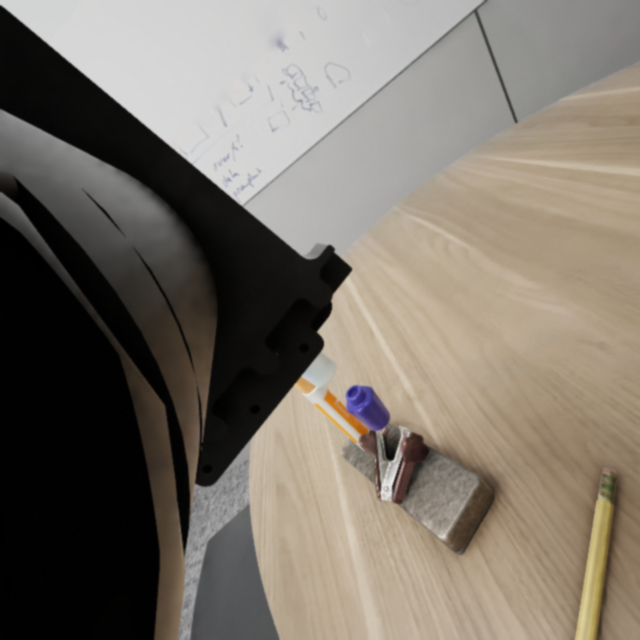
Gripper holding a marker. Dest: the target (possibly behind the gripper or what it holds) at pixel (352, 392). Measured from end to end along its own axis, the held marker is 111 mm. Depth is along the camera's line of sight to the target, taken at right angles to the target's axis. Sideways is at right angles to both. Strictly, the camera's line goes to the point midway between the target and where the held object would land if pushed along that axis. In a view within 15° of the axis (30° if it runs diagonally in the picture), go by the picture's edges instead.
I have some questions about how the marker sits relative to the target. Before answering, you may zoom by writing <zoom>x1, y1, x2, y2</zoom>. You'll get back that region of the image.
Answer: <zoom>300, 320, 400, 420</zoom>
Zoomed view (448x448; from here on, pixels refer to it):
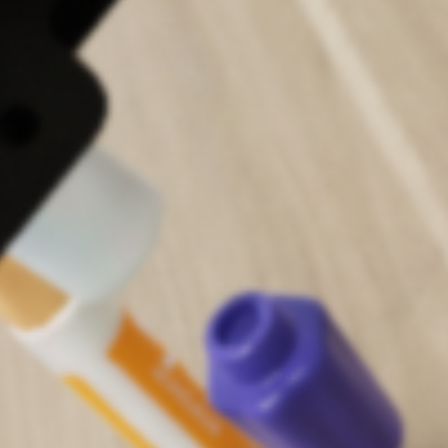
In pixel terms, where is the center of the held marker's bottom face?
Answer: (116, 242)
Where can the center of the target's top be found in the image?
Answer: (236, 323)
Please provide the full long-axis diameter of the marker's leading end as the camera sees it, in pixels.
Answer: 139
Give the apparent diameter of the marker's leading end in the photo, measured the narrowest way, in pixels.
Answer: 68
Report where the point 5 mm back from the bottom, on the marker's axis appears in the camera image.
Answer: (88, 222)
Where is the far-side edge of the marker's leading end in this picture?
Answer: (94, 217)
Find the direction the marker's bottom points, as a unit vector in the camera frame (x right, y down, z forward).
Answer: [0.73, 0.56, 0.40]
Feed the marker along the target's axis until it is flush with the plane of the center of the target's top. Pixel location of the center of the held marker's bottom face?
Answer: (192, 319)
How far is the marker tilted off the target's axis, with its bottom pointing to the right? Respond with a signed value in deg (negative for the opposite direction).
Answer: 9.7
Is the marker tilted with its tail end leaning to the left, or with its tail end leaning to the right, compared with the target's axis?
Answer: left
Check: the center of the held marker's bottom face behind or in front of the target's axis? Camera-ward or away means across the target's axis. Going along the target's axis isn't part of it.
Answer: behind
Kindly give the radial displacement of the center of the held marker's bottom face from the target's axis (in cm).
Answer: 0.79
